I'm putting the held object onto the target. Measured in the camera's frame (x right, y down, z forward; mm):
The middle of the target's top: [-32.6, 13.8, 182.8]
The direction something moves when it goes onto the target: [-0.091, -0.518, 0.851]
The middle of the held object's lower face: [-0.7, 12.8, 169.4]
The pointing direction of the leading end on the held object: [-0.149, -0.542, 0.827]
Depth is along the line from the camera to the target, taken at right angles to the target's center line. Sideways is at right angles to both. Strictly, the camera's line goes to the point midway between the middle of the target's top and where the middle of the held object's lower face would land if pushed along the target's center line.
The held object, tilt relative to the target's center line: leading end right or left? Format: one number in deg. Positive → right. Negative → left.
-3
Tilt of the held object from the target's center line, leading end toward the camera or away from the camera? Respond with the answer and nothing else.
Toward
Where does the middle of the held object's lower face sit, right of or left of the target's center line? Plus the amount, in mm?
Right, 30.4 mm
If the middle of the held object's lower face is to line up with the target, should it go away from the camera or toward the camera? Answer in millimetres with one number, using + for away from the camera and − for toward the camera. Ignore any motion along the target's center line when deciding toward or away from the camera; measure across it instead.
8.9
